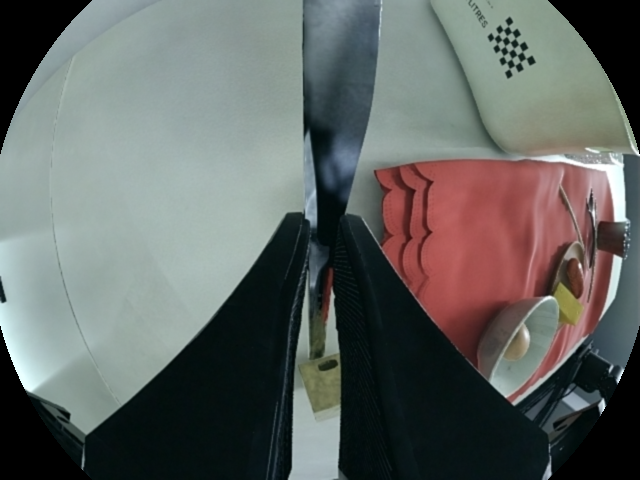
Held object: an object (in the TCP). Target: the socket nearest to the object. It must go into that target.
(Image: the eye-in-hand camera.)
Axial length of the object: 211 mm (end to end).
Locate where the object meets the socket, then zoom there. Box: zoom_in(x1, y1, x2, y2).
zoom_in(270, 320, 370, 420)
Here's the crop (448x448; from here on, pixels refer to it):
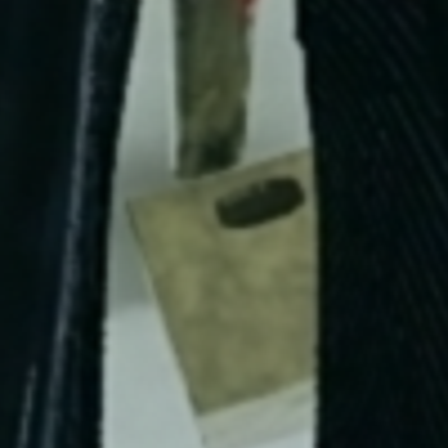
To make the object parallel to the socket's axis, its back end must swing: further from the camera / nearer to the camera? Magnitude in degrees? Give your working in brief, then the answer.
If it were straight, the object would be seen about 25° from end-on
It's seen about 18° from end-on
Its back end leans 25 - 18 = 7° nearer to the camera, so its leading end points further from the camera
=> further, 7°
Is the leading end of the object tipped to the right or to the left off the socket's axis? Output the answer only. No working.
left
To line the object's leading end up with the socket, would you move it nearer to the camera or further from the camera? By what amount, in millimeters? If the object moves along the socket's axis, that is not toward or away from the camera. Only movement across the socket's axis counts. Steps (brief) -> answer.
Leading end at (207, 166), socket at (259, 202)
Gap along the axis ≈ 5.4 mm
Pushed straight in, it lands at (209, 180)
Its miss has a component of 23.7 px further from the camera
Scale that way ≈ 5.57 px/mm
Offset = 23.7 / 5.57 = 4.3 mm
=> nearer, 4.3 mm
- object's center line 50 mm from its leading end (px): (216, 31)
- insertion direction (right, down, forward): [0.02, 0.82, 0.58]
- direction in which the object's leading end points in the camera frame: [-0.03, 0.74, 0.68]
